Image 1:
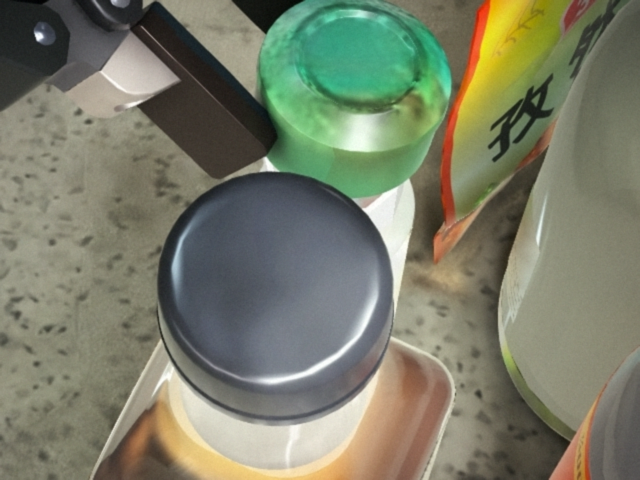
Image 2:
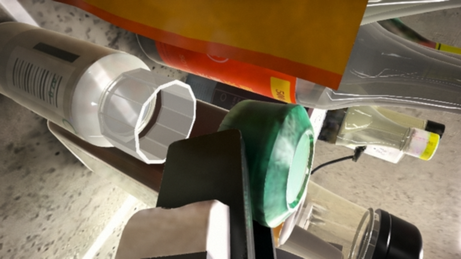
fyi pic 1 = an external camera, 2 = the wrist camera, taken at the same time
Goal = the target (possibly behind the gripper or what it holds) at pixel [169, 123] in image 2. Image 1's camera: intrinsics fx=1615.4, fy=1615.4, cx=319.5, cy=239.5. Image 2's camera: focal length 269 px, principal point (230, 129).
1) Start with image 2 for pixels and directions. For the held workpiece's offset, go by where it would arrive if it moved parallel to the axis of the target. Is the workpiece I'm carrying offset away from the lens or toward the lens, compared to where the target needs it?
It's offset away from the lens.
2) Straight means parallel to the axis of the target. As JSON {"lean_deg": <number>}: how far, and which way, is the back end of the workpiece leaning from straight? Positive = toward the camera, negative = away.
{"lean_deg": 7}
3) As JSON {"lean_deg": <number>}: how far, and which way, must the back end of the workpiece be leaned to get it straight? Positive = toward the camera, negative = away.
{"lean_deg": -7}
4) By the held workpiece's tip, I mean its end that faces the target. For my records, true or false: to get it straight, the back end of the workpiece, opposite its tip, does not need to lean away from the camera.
False
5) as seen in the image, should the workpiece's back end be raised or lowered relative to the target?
it should be lowered.
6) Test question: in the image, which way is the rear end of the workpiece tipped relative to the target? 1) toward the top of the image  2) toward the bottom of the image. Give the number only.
1
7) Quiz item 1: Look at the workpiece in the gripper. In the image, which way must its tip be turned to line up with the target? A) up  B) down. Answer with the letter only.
A
